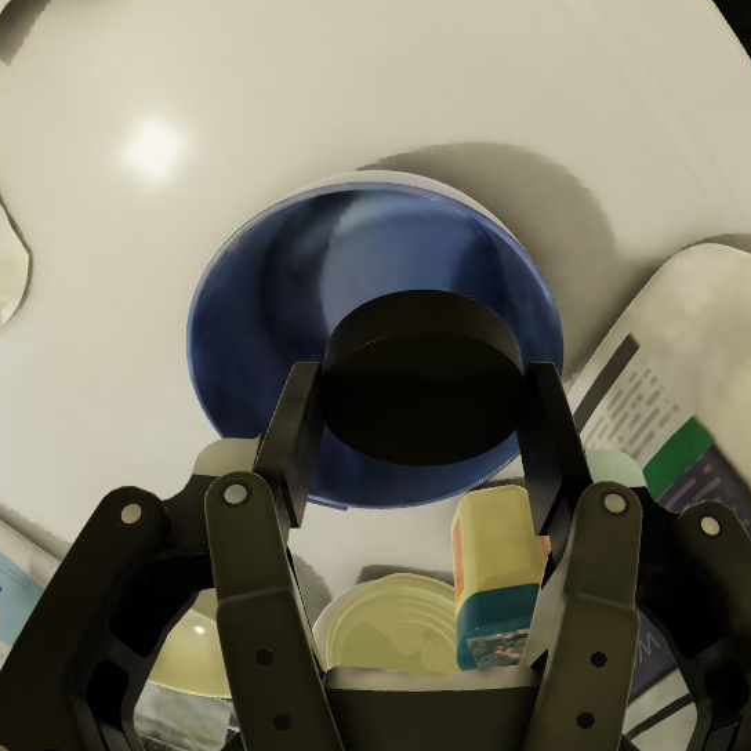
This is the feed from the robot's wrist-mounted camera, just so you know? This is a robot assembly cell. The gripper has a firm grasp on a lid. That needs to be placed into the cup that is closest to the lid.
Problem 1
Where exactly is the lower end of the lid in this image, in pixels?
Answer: (422,366)
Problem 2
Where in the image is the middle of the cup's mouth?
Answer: (370,377)
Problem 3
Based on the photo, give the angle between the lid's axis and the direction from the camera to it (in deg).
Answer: 46°
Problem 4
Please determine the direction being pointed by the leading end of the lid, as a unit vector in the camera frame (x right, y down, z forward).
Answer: [-0.02, -0.72, 0.70]
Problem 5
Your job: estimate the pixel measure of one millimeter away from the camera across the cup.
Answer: 3.1
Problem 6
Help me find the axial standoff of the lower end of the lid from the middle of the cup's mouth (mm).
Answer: 6.3 mm
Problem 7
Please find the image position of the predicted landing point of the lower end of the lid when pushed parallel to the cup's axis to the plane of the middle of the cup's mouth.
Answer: (422,353)
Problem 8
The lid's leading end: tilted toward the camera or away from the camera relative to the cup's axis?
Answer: toward
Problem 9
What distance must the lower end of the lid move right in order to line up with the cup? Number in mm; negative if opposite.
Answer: -13.5
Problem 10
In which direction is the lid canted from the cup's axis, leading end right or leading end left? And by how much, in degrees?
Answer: left, 1°
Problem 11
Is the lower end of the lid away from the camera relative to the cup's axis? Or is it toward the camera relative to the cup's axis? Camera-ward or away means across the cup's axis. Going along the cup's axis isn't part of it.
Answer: toward
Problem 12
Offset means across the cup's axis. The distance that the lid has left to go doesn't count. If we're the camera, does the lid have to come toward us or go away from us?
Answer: away from us
